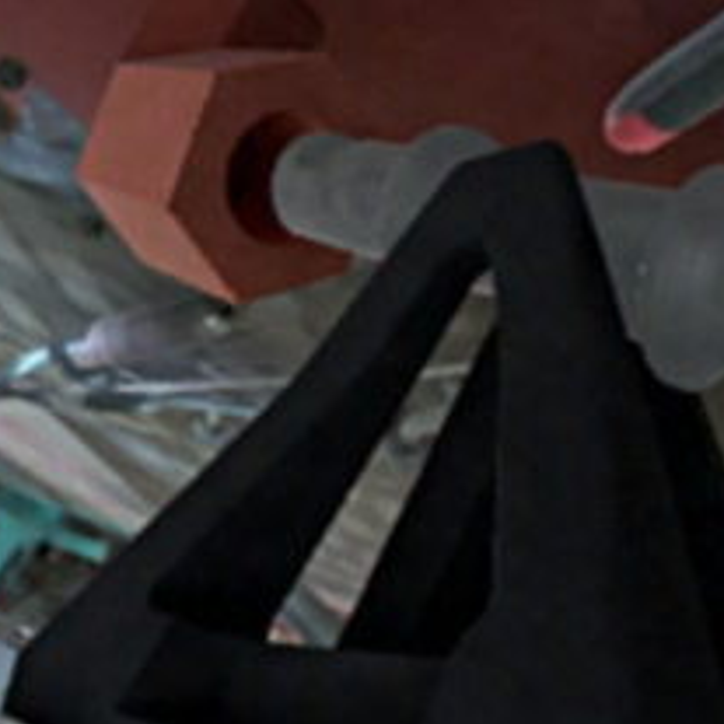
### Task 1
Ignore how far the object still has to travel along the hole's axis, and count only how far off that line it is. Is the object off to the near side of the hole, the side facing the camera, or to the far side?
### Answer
near
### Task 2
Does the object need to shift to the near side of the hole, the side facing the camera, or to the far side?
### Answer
far
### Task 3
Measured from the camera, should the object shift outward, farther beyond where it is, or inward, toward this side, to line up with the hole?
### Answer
Outward
